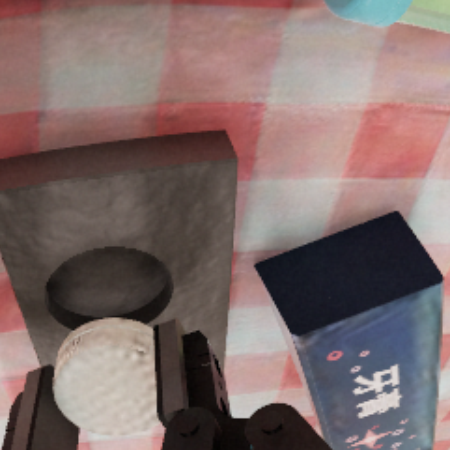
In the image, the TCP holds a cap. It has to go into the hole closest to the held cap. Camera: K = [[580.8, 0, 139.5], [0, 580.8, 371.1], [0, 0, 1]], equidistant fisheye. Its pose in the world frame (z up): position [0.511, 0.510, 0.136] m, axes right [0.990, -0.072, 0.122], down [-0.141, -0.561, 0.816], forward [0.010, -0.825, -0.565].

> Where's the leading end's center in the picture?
[116, 365]

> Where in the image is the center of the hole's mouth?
[109, 294]

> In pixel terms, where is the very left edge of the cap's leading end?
[58, 368]

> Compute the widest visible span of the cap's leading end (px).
118 px

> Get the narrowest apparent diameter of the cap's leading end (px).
90 px

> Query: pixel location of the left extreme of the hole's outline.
[44, 302]

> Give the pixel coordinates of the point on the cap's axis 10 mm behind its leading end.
[115, 388]

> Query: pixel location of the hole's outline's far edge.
[113, 334]

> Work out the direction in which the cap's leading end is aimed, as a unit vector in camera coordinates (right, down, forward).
[0.01, -0.66, 0.76]

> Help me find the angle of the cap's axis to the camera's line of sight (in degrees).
40°

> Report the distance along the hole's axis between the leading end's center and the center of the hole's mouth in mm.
20.1 mm

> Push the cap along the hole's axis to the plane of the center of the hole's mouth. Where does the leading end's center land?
[110, 314]

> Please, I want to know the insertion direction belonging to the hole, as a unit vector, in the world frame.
[0.00, 0.00, -1.00]

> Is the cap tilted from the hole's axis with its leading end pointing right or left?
right

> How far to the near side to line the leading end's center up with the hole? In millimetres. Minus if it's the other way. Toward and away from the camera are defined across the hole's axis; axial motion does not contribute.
9.7

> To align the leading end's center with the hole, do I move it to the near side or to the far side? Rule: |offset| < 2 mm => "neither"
near side

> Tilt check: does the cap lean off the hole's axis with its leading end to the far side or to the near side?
far side

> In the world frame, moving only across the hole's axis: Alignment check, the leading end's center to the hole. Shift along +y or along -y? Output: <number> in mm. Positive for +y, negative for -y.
9.7

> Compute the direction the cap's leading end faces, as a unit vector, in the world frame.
[0.11, -0.26, -0.96]
